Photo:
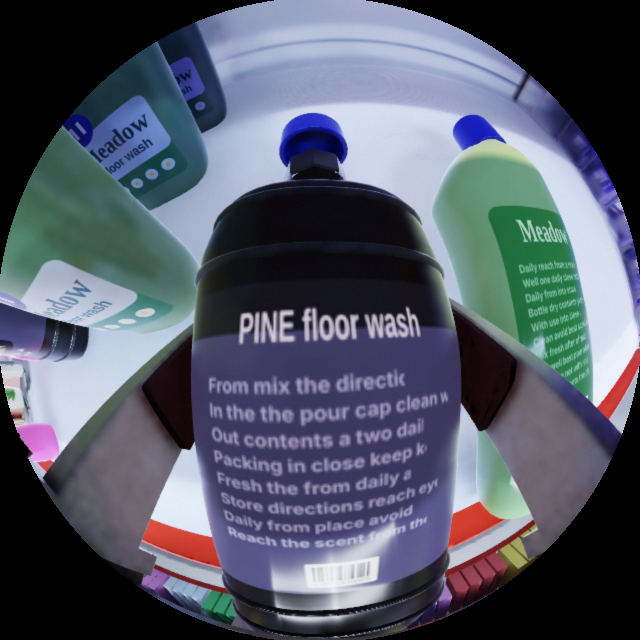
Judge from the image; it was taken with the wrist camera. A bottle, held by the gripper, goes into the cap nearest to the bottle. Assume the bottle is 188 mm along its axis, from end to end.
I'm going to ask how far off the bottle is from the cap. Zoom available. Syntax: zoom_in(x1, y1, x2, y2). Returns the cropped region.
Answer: zoom_in(160, 40, 480, 360)
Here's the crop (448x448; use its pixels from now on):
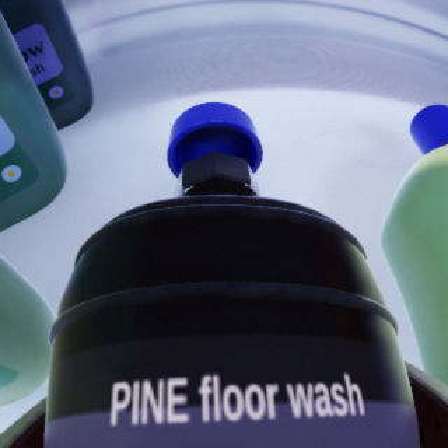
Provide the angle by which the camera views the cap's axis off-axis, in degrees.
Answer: 38.1 degrees
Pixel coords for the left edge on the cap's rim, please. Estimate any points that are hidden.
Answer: (172, 162)
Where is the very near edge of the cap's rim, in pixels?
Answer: (212, 125)
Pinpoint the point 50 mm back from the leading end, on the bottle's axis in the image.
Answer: (223, 305)
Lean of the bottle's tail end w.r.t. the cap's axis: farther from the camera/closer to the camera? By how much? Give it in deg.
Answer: Closer, 9.0 degrees
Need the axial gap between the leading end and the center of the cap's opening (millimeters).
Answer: 10.8 mm
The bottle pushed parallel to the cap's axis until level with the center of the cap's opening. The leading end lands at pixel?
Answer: (214, 165)
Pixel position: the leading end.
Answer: (216, 184)
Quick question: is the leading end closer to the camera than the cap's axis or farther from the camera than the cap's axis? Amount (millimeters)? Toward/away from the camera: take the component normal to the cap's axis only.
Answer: Farther, 3.4 mm
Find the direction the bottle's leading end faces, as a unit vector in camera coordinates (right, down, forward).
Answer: [-0.05, -0.95, 0.31]
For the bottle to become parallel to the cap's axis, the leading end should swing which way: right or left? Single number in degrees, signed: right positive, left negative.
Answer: -0.5
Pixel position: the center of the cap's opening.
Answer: (215, 158)
